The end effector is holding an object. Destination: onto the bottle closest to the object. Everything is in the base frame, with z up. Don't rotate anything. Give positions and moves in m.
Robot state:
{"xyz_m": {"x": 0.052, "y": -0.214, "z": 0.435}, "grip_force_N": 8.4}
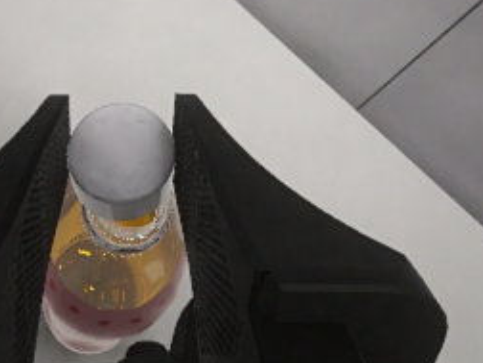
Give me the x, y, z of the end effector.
{"x": 0.052, "y": -0.214, "z": 0.435}
